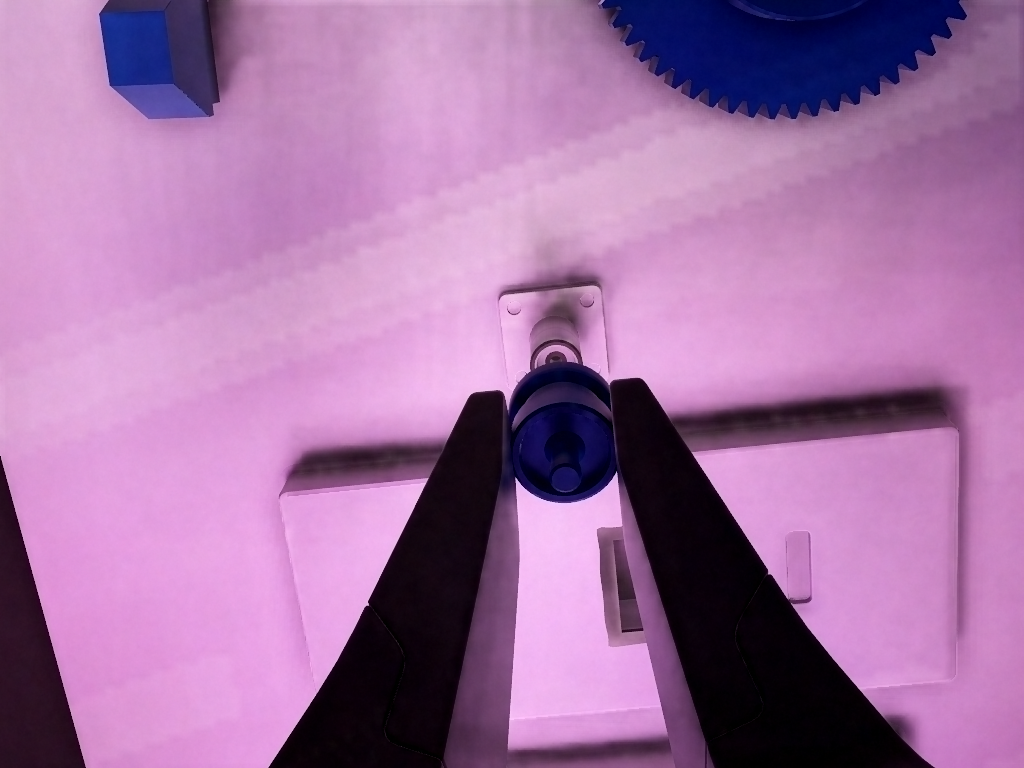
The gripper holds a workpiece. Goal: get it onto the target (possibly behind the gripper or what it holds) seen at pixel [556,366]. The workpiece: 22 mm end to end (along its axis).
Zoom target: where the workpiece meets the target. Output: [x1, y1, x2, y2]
[400, 270, 660, 530]
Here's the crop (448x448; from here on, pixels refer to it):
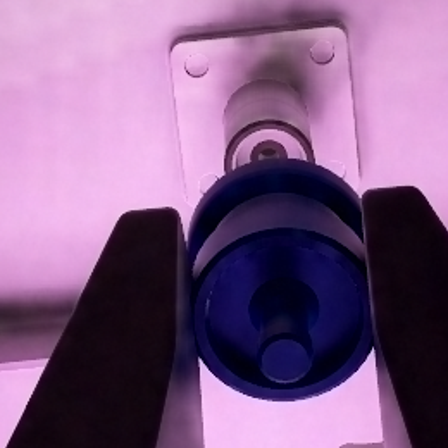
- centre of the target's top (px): [269, 165]
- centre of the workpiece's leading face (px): [280, 242]
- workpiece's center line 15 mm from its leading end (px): [284, 318]
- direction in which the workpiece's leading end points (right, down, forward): [0.02, -0.34, 0.94]
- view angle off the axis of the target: 18 degrees
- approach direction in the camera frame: [0.01, -0.32, 0.95]
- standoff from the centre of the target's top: 27 mm
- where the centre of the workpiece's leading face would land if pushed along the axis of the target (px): [271, 143]

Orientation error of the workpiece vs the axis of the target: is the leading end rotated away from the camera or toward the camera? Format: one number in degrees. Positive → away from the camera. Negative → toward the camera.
-1

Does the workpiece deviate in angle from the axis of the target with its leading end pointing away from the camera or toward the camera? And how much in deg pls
1 degree toward

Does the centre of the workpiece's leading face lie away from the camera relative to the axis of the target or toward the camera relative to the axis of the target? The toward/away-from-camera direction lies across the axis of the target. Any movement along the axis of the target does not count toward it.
toward

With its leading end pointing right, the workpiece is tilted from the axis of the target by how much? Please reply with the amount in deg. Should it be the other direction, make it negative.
1
